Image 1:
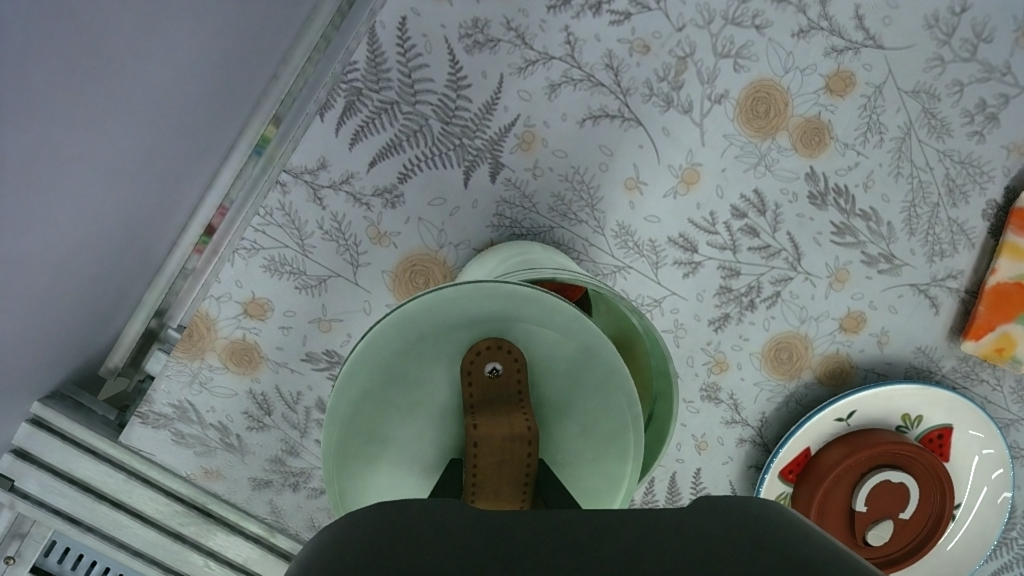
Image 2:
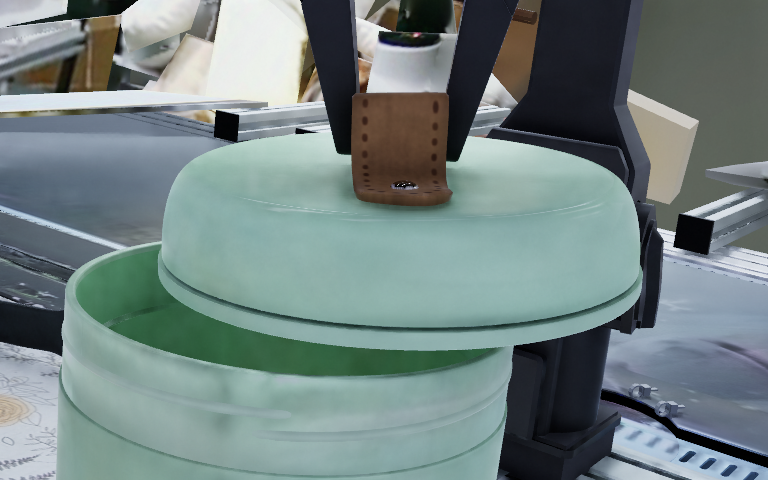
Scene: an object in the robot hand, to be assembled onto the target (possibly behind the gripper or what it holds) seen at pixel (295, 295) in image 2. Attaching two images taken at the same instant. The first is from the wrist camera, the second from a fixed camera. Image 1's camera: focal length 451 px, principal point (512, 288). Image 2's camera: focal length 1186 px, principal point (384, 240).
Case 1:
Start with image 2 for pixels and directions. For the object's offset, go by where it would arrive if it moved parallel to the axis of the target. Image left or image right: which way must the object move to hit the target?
Image left
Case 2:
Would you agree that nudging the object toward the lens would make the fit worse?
No
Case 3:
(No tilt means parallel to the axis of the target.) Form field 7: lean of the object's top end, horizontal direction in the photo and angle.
Left, 4.5°
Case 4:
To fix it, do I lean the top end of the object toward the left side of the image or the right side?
Right side
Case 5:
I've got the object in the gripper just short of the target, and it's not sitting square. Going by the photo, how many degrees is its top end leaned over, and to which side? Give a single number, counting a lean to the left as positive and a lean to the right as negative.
4.5°
